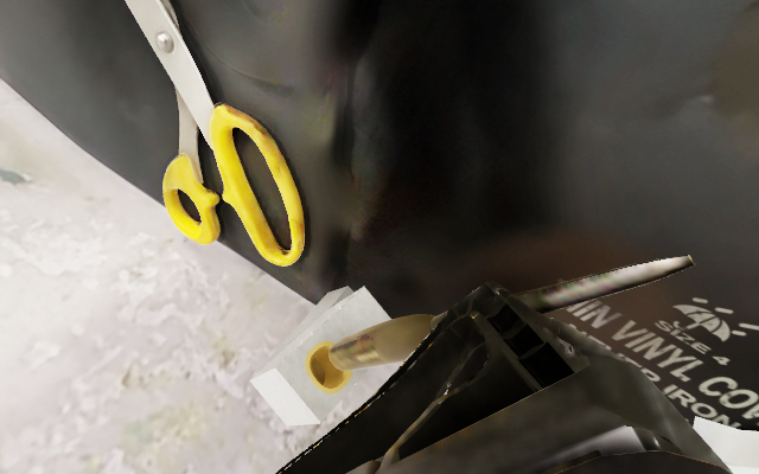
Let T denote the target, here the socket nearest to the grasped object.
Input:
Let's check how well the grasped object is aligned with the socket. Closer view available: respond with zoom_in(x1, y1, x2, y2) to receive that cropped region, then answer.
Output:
zoom_in(280, 280, 430, 430)
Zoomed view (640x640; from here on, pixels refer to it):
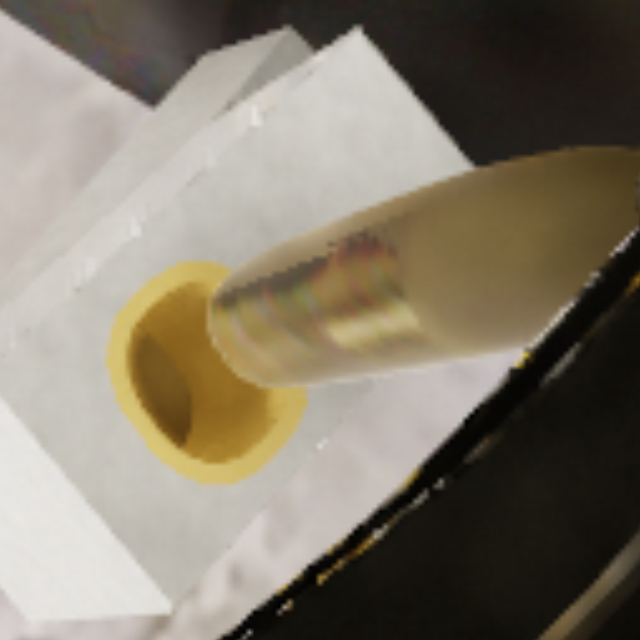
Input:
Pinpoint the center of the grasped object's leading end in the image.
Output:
(257,324)
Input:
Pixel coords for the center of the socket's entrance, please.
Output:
(209,370)
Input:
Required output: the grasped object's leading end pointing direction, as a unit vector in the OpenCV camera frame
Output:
[-0.45, 0.33, 0.83]
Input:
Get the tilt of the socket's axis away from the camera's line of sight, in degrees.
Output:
23
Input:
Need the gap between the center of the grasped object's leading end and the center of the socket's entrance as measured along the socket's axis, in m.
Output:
0.0018
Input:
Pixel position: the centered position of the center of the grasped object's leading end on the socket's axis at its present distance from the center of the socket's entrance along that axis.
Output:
(216,368)
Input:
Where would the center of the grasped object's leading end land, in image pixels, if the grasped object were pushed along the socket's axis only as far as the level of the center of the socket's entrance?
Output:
(249,327)
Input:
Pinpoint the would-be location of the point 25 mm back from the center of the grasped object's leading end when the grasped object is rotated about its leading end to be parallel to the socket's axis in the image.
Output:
(372,279)
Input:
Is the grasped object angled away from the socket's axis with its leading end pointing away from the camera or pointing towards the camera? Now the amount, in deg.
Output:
2° away
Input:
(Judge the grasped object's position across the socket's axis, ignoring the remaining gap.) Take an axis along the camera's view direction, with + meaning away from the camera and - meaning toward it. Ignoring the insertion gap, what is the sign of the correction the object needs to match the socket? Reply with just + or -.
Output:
-
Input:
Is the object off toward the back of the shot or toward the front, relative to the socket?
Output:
Toward the back
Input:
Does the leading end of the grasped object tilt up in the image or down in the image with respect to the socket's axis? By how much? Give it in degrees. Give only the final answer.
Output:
2° up
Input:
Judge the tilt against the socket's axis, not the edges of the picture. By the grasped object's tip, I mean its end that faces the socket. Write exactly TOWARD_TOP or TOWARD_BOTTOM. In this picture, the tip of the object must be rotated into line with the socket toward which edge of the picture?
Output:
TOWARD_BOTTOM
